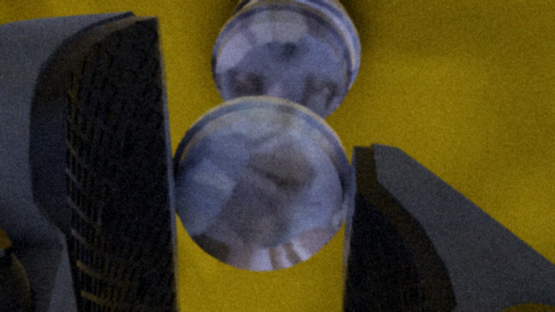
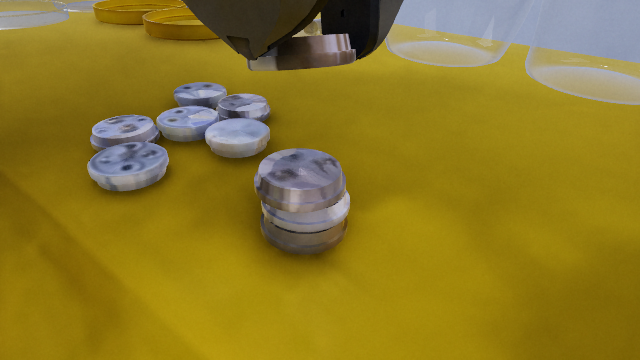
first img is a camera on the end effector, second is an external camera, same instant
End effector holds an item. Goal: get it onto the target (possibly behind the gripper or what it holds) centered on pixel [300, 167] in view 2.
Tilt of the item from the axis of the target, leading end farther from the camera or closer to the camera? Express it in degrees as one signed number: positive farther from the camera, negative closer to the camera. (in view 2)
-13
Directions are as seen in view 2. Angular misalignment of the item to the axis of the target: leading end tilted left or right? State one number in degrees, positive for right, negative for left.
5
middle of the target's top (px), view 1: (279, 80)
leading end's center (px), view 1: (261, 179)
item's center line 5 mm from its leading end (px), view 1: (259, 194)
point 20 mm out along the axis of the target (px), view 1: (266, 146)
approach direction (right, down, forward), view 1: [0.10, -0.60, 0.80]
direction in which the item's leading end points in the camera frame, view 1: [0.06, -0.40, 0.92]
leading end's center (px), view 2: (301, 66)
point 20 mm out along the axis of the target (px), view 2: (300, 98)
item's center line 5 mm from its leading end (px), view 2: (300, 44)
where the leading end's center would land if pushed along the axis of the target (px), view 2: (301, 167)
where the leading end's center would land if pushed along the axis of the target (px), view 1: (280, 81)
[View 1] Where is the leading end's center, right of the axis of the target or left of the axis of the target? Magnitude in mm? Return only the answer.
right, 0.3 mm
